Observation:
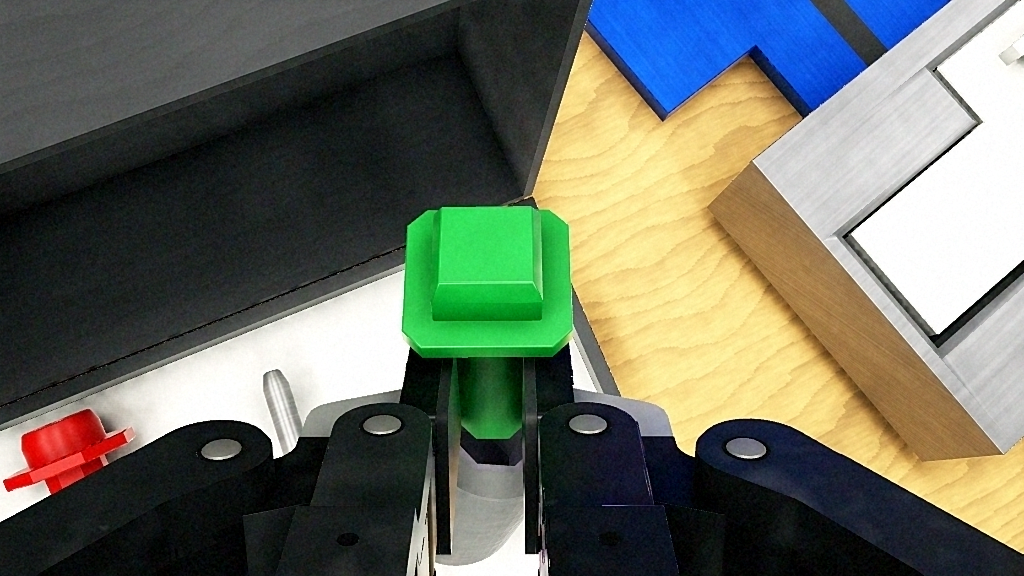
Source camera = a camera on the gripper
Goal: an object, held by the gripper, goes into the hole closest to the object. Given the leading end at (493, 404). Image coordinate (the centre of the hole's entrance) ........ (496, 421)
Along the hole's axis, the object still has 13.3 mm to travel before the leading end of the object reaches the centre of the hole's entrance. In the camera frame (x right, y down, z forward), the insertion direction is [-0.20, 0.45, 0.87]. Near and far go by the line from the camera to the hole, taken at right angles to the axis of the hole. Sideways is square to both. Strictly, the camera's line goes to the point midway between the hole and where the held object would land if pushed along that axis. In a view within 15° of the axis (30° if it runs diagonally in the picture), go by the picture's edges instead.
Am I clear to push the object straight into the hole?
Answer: No. Tilt the object's tail end 13° right, pivoting on its leading end. Shift the object 2 mm right and 3 mm away from the camera. Then slide it straight in.
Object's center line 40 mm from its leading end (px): (487, 271)
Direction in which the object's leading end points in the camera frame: [0.01, 0.55, 0.84]
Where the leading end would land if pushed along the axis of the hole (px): (478, 431)
